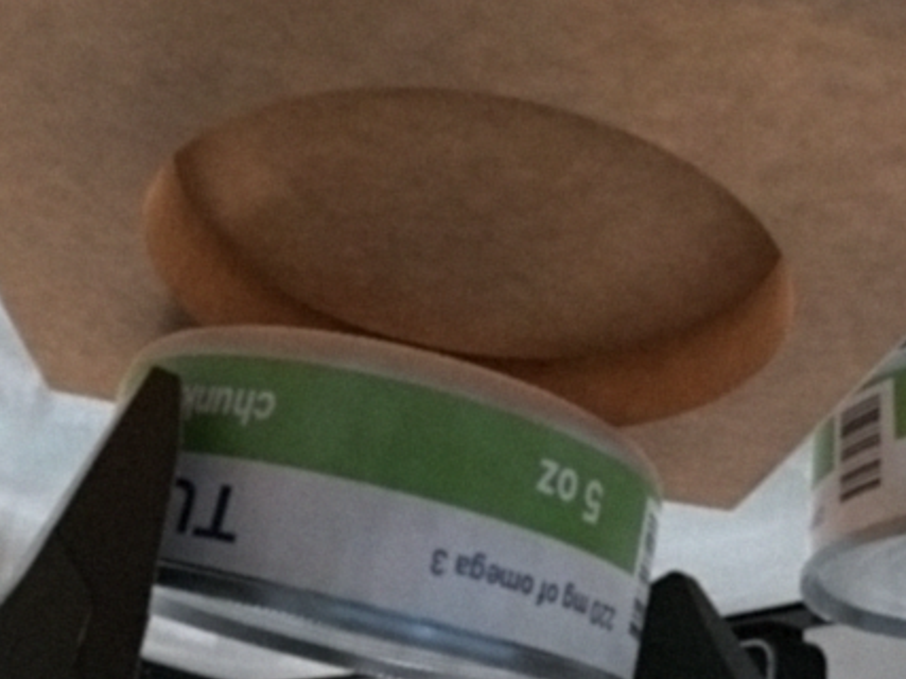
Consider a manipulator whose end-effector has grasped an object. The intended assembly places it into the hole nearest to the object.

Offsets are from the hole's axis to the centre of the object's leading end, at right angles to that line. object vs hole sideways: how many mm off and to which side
5.9 mm, left
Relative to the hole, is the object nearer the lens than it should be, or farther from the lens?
Farther
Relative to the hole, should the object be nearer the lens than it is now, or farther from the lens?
Nearer
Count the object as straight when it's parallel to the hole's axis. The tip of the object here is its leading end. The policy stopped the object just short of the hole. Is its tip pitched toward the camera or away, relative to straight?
Its tip is pitched toward the camera.
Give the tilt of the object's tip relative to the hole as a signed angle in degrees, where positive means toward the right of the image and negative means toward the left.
+3°
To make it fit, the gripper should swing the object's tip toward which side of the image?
Left
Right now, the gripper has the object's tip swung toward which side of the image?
Right
